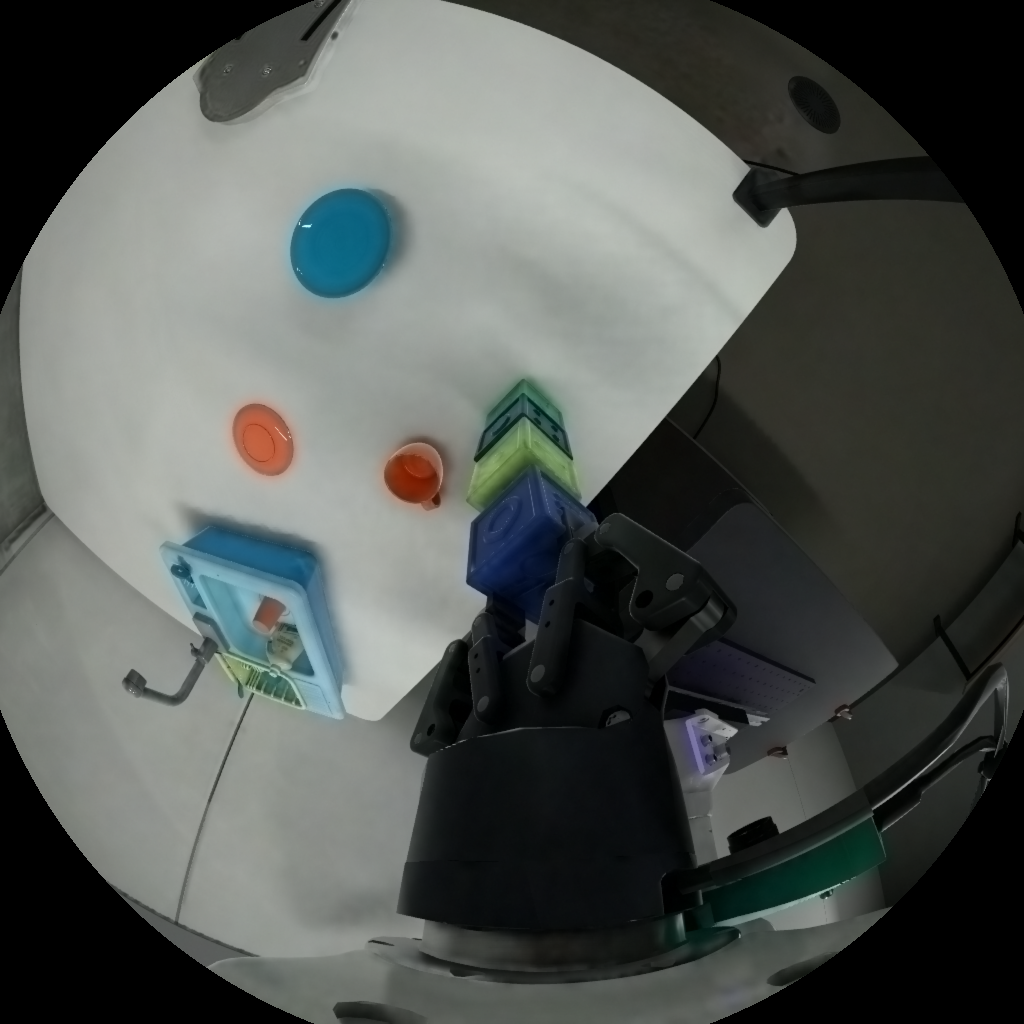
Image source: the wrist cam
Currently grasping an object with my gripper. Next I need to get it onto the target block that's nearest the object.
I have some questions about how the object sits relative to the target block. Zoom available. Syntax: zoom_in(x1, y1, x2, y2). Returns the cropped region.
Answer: zoom_in(400, 400, 660, 660)
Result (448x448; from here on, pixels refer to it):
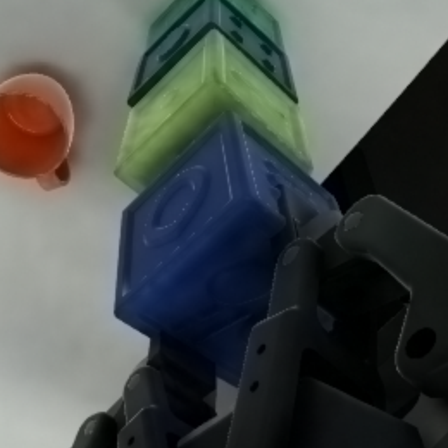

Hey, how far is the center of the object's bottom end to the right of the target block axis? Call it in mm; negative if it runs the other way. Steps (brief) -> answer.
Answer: Leading end at x=229, y=204, target block at x=213, y=174
Gap along the axis ≈ 16.9 mm
Pushed straight on, it lands at x=229, y=177
Its miss has a component of 15.2 px right
Scale that way ≈ 2.72 px/mm
Offset = 15.2 / 2.72 = 5.6 mm
Final answer: 5.6

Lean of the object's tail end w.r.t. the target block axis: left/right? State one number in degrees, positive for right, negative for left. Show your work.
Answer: Leading end at x=229, y=204
50 mm back along its center line: x=245, y=300
If it were straight, that would be at x=231, y=304
The difference has a component of 14.0 px right
At about 3.49 px/mm, that's 14.0 / 3.49 = 4.0 mm
Its tail end leans asin(4.0 / 50) = 5° that way, so its leading end points left
Final answer: 5

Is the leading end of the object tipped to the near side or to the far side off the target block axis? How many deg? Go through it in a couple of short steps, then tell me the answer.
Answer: If it were straight, the object would be seen about 35° from end-on
It's seen about 34° from end-on
Its tail end leans 35 - 34 = 1° to the near side, so its leading end points to the far side
Final answer: Far side, 1 deg

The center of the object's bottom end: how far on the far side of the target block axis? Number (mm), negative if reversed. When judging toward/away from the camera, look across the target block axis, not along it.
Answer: 1.5

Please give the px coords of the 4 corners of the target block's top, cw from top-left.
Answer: x=111, y=176, x=212, y=79, x=316, y=172, x=214, y=254

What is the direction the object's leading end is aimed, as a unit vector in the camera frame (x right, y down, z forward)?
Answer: [-0.04, -0.53, 0.84]

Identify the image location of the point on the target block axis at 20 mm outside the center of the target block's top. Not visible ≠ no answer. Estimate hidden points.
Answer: x=213, y=205

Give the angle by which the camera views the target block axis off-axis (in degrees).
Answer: 33 deg
